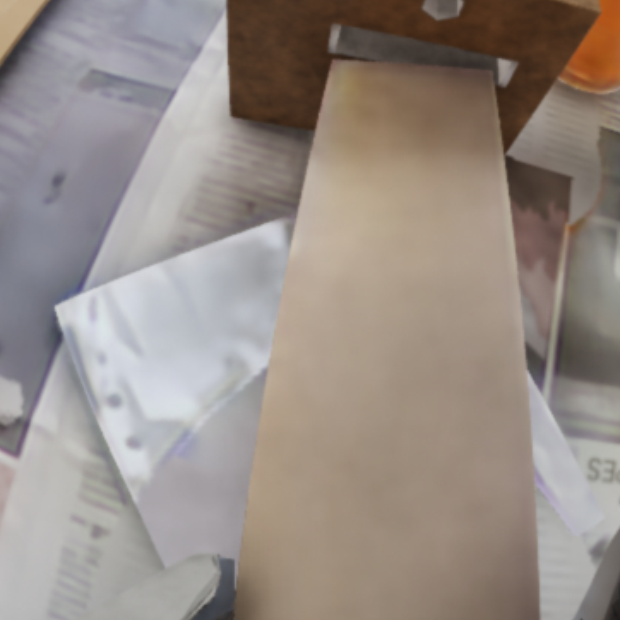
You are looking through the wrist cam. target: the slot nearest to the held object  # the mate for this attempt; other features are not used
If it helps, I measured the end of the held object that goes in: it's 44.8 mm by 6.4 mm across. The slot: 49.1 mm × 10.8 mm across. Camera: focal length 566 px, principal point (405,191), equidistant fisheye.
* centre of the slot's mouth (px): (423,55)
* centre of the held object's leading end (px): (412,71)
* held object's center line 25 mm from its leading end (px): (410,129)
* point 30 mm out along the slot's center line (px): (419,143)
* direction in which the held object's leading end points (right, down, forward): [0.03, -0.73, 0.68]
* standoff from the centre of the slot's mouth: 3.8 mm
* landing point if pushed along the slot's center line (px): (413,61)
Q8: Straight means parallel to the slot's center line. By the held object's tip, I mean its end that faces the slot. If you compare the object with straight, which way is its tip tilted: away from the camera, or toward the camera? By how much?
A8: Away from the camera, 13 degrees
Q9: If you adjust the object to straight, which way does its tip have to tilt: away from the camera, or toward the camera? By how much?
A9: Toward the camera, 13 degrees
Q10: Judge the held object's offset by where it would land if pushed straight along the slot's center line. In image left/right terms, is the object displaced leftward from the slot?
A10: Yes
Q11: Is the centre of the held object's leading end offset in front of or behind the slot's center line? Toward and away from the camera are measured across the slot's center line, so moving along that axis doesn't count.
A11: behind
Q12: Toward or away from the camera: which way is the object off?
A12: Away from the camera
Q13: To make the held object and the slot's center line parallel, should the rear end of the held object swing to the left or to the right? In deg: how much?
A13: left, 1 deg
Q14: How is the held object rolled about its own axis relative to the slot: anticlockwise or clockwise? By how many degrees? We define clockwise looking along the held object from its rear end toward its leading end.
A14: anticlockwise, 9 deg
